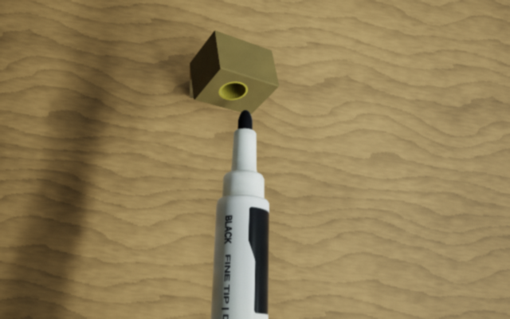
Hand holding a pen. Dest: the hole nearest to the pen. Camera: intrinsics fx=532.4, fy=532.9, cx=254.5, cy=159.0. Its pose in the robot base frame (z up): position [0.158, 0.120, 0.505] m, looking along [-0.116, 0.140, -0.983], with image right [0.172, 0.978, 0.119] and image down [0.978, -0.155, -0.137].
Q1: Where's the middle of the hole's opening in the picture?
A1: (233, 91)
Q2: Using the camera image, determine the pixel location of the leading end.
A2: (245, 110)
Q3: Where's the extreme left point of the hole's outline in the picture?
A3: (220, 93)
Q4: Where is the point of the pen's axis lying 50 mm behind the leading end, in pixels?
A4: (240, 284)
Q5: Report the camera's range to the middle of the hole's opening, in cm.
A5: 16.1 cm
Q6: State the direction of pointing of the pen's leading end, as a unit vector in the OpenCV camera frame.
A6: [0.02, -0.94, 0.34]
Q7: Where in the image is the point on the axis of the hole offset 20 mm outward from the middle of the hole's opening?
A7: (242, 147)
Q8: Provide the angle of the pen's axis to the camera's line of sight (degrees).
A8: 65°
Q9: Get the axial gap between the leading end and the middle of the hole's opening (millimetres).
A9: 7.2 mm
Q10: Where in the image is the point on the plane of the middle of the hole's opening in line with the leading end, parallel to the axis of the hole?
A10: (242, 91)
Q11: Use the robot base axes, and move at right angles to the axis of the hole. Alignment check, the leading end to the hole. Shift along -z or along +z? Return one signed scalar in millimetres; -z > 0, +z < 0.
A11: -0.2
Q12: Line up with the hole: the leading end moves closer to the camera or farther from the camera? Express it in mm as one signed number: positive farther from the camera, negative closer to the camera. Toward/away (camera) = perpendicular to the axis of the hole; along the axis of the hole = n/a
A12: -0.7
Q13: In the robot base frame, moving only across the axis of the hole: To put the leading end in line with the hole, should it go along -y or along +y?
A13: -y
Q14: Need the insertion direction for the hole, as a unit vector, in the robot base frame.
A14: [-0.92, 0.06, -0.39]
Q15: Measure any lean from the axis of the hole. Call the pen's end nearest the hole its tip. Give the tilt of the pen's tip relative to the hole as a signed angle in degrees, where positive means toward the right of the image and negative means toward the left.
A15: +10°
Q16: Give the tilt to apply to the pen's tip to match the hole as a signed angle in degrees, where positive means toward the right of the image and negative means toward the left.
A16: -10°
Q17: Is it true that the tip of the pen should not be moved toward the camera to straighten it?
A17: Yes
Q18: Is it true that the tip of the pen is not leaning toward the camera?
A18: No
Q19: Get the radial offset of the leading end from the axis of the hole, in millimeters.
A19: 2.8 mm
